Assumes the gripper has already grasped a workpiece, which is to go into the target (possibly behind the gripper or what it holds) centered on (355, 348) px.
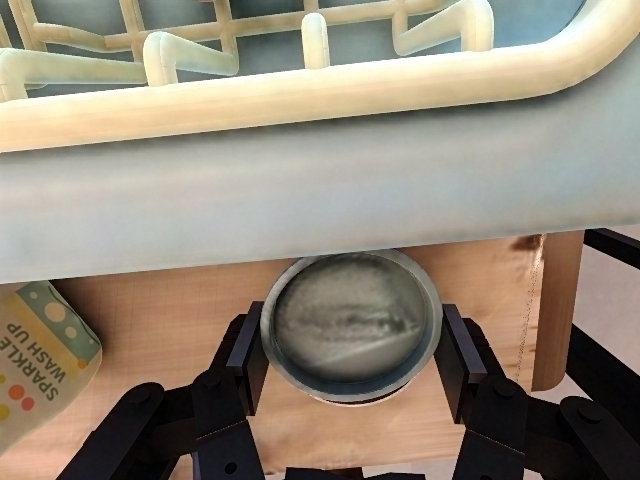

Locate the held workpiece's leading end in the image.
(349, 317)

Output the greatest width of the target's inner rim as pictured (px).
143 px

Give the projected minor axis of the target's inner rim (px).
119 px

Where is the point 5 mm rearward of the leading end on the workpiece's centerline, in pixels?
(351, 324)

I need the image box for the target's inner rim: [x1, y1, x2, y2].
[285, 284, 426, 403]

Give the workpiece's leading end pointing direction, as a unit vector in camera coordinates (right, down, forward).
[-0.04, -0.34, 0.94]

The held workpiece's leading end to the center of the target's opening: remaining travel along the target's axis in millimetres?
7.8 mm

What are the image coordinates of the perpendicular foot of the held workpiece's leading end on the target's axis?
(357, 360)

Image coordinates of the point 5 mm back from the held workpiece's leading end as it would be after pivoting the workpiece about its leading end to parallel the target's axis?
(350, 324)

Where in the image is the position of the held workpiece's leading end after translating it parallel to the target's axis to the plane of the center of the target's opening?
(347, 306)

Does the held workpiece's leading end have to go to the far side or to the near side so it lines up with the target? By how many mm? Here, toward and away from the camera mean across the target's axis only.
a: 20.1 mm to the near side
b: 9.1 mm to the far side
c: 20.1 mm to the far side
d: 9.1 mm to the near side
c

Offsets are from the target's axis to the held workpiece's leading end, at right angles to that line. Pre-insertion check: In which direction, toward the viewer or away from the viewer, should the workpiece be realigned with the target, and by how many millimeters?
Away from the viewer, 20.1 mm
